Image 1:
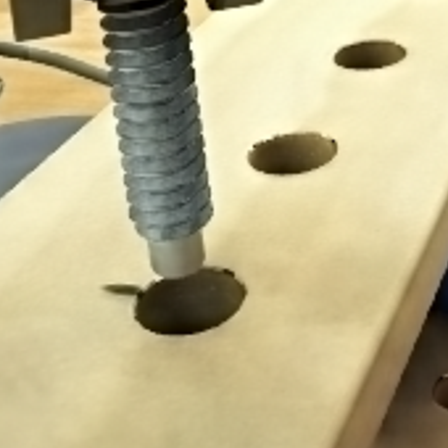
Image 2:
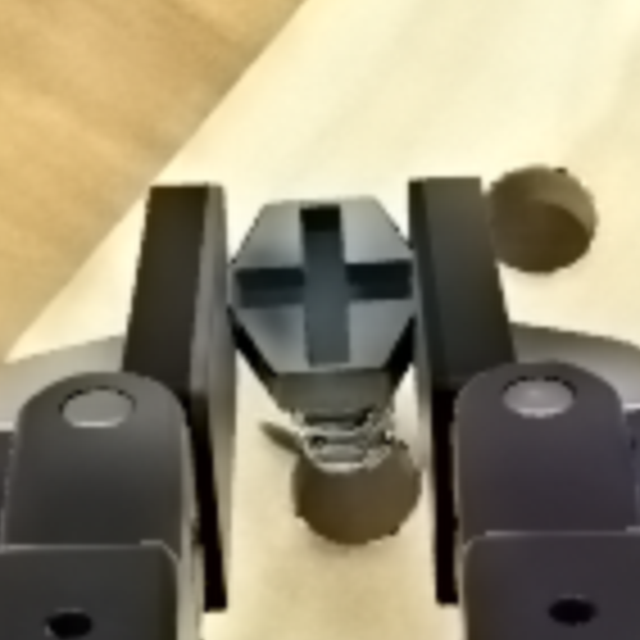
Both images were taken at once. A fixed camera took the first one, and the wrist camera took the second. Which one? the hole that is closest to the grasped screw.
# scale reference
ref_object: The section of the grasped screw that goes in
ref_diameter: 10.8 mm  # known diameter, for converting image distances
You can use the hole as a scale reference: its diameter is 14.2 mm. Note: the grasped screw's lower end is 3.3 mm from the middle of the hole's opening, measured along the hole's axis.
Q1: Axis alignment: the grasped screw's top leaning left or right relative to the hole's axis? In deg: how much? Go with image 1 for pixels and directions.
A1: 0.9° right

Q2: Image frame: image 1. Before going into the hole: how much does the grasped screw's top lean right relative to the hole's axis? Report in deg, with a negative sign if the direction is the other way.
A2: 0.9

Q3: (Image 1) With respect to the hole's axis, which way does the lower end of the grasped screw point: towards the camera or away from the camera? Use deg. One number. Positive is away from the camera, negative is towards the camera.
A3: 1.3

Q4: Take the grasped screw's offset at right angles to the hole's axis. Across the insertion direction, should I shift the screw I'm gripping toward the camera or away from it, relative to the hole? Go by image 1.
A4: I should shift it toward the camera.
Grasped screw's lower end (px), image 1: [178, 264]
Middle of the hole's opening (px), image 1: [189, 299]
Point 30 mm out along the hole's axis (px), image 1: [156, 90]
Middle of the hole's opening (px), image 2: [354, 484]
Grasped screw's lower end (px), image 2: [348, 447]
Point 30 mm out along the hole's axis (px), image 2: [338, 398]
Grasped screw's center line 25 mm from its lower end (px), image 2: [338, 377]
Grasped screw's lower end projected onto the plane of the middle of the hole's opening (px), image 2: [349, 456]
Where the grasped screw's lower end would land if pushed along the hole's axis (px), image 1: [182, 285]
